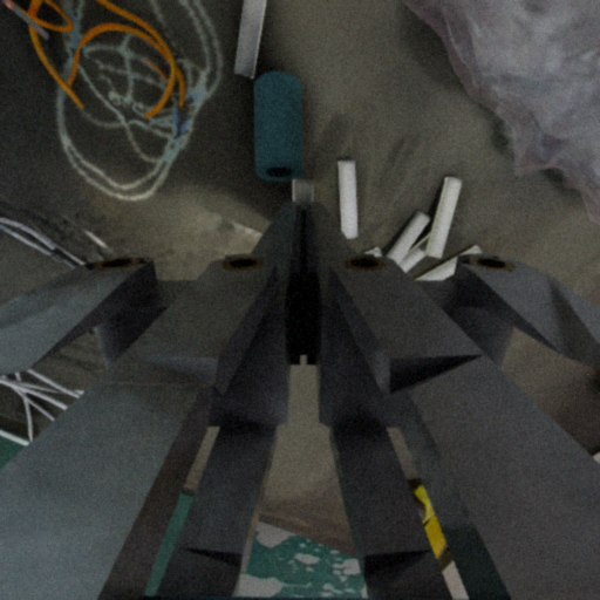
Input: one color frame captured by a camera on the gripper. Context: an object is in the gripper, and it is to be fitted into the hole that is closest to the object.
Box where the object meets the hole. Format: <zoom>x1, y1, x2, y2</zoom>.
<zoom>230, 110, 370, 250</zoom>
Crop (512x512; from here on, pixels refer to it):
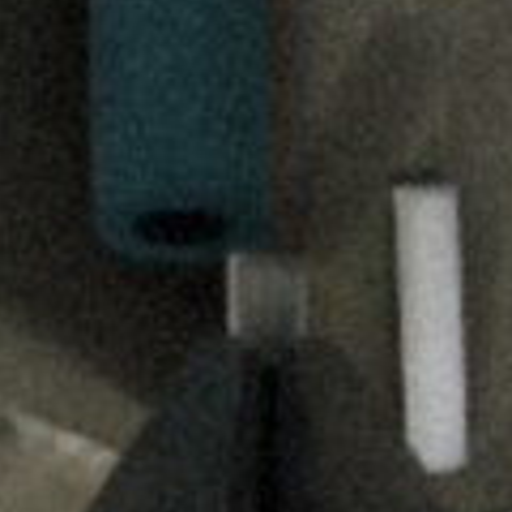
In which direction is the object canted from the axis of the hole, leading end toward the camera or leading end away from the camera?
toward
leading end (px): (266, 252)
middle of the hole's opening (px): (181, 228)
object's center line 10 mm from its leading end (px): (267, 353)
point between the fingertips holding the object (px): (268, 450)
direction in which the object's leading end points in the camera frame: [-0.01, -0.96, -0.28]
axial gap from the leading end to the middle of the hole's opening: 3.5 mm
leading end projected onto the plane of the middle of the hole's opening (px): (265, 219)
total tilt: 20°
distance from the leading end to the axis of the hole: 9.1 mm
